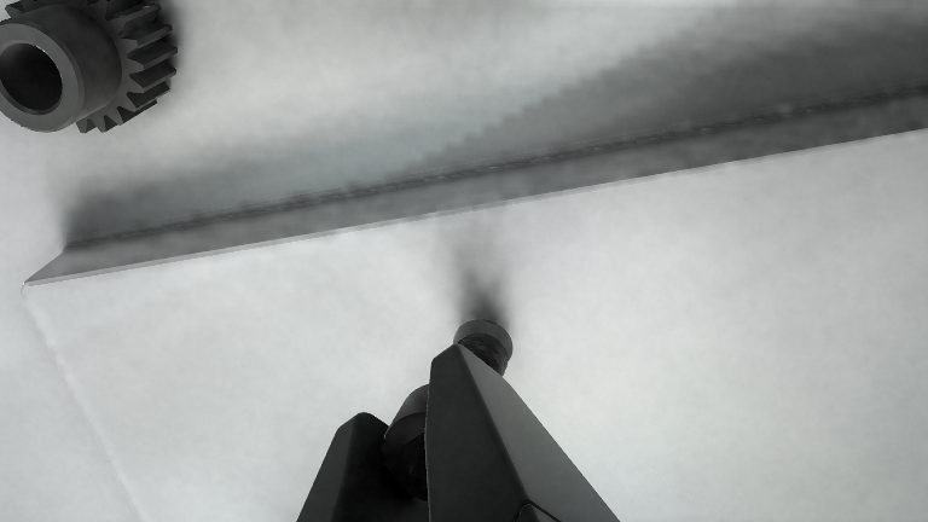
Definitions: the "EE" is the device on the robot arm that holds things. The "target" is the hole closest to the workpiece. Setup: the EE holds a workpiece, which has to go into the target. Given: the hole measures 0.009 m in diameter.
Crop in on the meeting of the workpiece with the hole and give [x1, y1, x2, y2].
[430, 290, 560, 420]
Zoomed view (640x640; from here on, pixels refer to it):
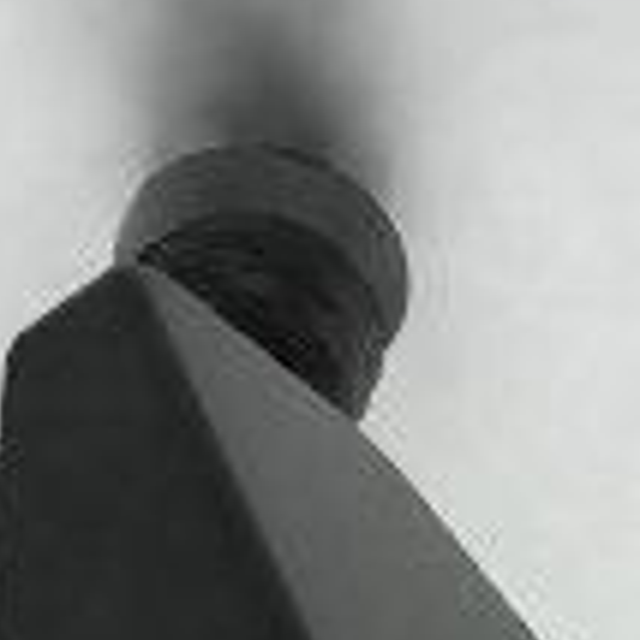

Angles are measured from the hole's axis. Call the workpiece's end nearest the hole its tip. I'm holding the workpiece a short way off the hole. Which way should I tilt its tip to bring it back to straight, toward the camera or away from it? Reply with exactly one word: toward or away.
toward

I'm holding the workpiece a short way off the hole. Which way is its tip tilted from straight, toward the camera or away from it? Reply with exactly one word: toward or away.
away
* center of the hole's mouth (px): (260, 274)
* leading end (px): (253, 326)
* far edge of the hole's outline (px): (226, 388)
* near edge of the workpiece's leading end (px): (289, 210)
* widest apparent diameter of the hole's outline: 293 px
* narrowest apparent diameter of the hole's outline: 241 px
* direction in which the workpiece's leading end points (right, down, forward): [0.22, -0.33, 0.92]
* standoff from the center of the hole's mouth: 3 mm
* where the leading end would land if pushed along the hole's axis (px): (268, 276)
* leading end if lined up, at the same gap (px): (245, 323)
